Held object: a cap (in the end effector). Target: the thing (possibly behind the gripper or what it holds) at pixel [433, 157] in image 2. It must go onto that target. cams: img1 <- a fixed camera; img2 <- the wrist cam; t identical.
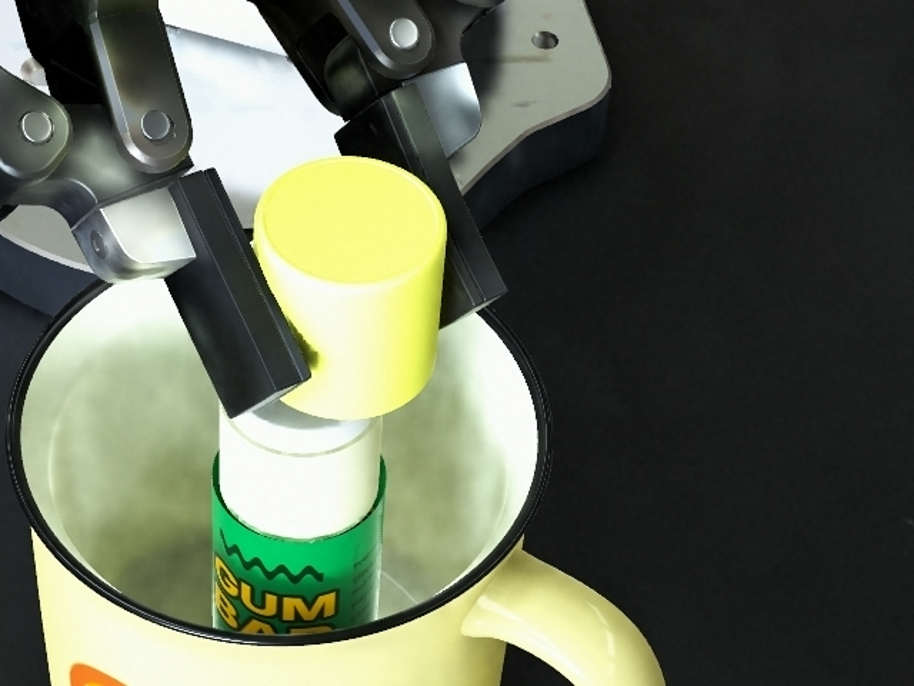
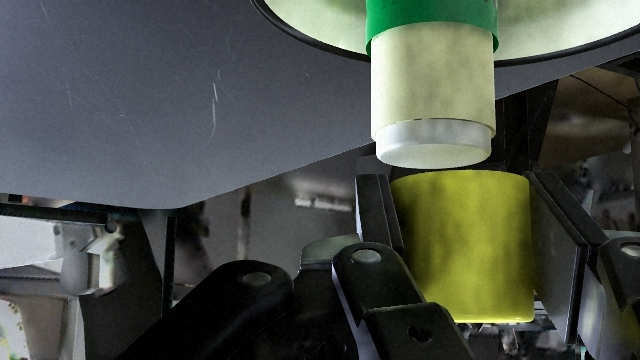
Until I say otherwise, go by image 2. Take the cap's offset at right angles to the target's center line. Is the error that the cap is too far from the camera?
Yes

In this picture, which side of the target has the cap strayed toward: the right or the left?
It has strayed toward the right.
